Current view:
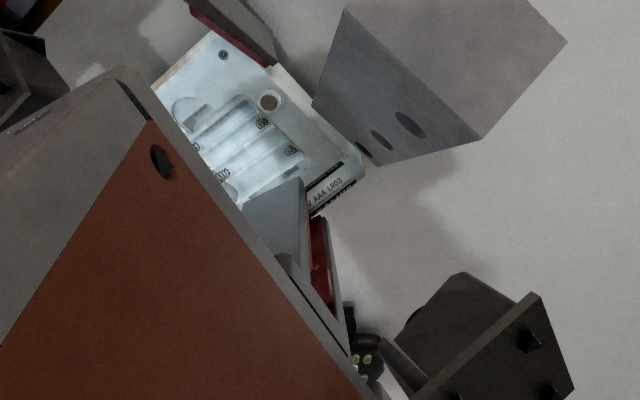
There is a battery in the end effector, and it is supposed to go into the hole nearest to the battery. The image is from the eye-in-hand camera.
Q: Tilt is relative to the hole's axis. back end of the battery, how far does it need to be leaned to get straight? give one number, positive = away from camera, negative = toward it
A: +9°
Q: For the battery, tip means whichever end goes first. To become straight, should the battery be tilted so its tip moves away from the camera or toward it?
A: It should be tilted so its tip moves toward the camera.
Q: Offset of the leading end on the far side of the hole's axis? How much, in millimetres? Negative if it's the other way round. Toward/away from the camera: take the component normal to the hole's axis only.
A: -0.1
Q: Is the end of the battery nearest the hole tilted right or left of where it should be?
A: right
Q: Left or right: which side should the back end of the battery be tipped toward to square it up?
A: Right
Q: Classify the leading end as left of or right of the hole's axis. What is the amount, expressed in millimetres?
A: left, 0.7 mm
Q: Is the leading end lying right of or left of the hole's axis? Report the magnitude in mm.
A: left, 0.7 mm
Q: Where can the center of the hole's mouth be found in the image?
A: (381, 140)
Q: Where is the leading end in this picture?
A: (357, 164)
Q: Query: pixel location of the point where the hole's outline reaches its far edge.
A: (379, 142)
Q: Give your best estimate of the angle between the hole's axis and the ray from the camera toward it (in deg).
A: 78°
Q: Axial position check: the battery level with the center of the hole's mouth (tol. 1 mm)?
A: no
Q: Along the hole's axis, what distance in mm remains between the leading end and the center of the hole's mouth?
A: 12.3 mm
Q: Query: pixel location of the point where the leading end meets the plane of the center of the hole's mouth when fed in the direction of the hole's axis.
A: (380, 138)
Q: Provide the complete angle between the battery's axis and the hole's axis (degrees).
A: 14°
